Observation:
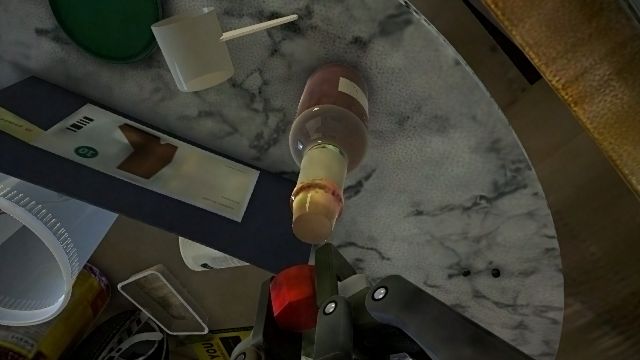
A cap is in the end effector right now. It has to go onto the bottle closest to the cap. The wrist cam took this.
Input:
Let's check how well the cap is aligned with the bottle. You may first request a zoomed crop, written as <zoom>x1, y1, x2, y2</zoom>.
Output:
<zoom>240, 150, 410, 320</zoom>
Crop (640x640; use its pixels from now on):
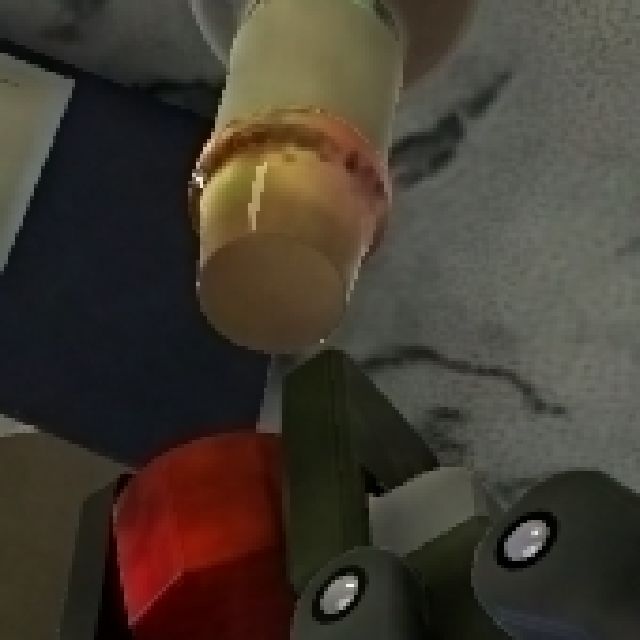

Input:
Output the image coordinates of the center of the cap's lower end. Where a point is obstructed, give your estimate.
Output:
[225, 502]

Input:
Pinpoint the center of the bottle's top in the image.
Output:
[271, 295]

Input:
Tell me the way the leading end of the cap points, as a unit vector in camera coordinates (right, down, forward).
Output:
[-0.22, -0.65, 0.72]

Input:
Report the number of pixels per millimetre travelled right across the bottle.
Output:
8.4

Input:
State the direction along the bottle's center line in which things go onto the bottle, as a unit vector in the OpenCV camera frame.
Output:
[0.10, -0.52, 0.85]

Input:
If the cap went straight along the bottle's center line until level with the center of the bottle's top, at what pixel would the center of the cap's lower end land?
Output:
[255, 343]

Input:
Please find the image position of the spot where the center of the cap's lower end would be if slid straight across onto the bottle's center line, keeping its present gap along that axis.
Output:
[242, 451]

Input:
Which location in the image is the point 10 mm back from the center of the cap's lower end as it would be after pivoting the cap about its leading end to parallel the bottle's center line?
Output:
[211, 572]

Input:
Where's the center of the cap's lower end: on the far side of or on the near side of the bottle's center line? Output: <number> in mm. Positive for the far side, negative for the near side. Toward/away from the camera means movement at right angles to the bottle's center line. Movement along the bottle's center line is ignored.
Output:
7.9

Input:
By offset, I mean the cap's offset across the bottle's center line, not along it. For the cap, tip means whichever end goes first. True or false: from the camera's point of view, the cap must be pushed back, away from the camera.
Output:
False

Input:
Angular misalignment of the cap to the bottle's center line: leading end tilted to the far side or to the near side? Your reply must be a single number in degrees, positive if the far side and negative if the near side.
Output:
-8.0

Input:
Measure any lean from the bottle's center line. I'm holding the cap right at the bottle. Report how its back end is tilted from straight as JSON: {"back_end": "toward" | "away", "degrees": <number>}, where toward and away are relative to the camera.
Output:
{"back_end": "away", "degrees": 8.0}

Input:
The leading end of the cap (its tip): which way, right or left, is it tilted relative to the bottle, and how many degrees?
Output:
Left, 19.8°
